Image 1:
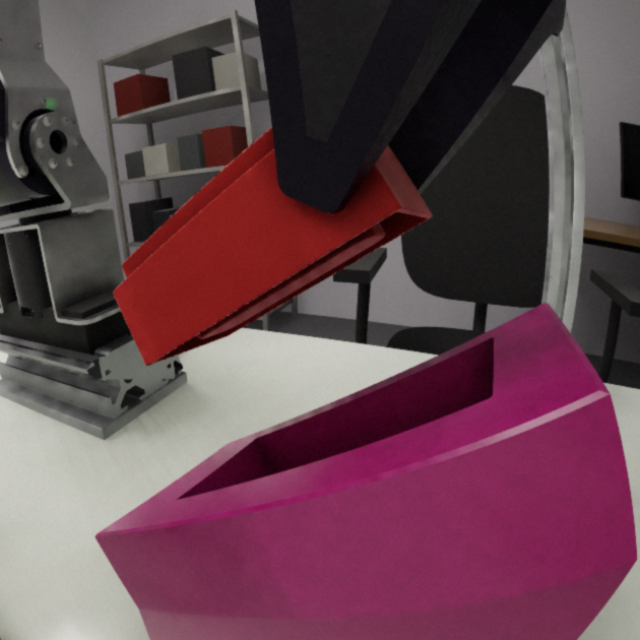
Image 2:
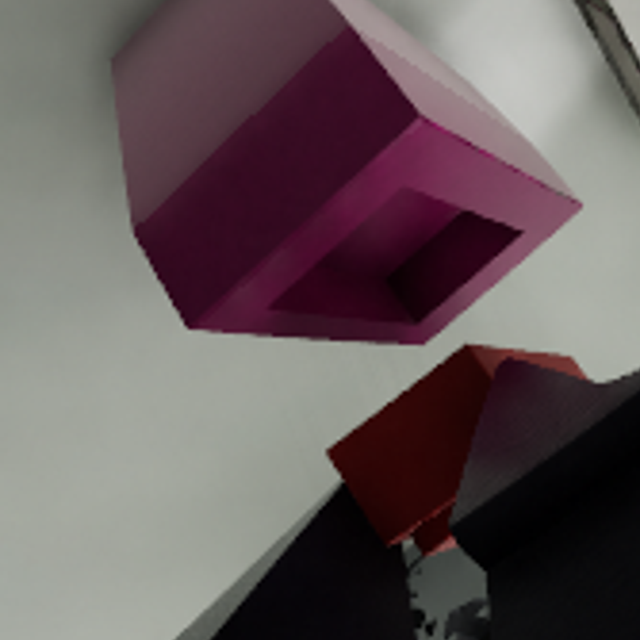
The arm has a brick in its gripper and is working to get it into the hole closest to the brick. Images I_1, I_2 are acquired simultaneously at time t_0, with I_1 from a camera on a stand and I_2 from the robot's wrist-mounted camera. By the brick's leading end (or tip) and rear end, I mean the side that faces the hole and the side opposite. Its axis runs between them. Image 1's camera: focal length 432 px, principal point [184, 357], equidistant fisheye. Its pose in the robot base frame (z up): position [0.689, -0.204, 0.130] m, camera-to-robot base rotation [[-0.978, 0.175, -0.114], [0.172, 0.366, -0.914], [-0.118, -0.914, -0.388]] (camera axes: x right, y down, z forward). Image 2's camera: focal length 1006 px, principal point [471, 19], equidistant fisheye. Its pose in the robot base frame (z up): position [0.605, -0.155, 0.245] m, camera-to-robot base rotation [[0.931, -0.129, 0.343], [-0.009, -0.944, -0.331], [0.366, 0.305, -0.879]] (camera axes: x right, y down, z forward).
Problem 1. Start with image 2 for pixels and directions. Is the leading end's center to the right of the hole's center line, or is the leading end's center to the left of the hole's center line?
Left

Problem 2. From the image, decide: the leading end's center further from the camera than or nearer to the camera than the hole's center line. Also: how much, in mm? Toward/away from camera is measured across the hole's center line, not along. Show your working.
Image 2: leading end at [463, 399], hole at [411, 266]
Image 1: leading end at [287, 292], hole at [335, 426]
Let g be the gap along the axis, d the offset away from image 2's camera, and s the offset to the right in image 2
s ≈ -7.1 mm
In image 2 it looks 26.7 mm out along the axis: 0.95 g + 0.33 d + 0.01 s = 26.7
In image 1 it looks 4.2 mm across the axis (right is positive): -0.68 d - 0.73 s = 4.2
Solving: g = 27.7 mm, d = 1.4 mm
Answer: 1.4 mm further

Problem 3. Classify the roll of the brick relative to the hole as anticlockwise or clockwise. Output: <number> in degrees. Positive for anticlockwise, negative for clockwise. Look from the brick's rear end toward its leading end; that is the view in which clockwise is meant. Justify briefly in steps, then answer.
Across its leading end, its midline runs from [402, 445] to [527, 350]
Matched to the hole, that would run from [403, 445] to [526, 350]
So it's rolled about 1° clockwise
Answer: -1

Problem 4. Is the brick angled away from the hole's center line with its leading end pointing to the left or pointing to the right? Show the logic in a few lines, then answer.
Leading end at [463, 399]
10 mm back along its center line: [493, 441]
If it were straight, that would be at [494, 440]
The difference has a component of 1.6 px to the left
At about 5.27 px/mm, that's 1.6 / 5.27 = 0.3 mm
Its rear end leans asin(0.3 / 10) = 2° that way, so its leading end points to the right
Answer: Right

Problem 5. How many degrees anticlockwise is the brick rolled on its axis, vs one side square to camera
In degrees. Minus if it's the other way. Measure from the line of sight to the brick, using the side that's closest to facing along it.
18

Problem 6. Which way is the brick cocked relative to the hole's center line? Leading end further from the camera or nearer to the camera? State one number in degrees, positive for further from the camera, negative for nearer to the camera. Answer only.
1

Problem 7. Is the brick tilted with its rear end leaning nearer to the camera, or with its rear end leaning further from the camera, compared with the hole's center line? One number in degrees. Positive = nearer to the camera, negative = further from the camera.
1
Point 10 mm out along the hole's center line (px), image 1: [312, 380]
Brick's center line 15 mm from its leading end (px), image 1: [253, 229]
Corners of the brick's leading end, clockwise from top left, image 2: [323, 451], [465, 342], [571, 355], [462, 439]
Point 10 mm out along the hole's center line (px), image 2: [439, 305]
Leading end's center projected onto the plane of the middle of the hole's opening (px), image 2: [383, 289]
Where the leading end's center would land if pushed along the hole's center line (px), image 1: [350, 411]
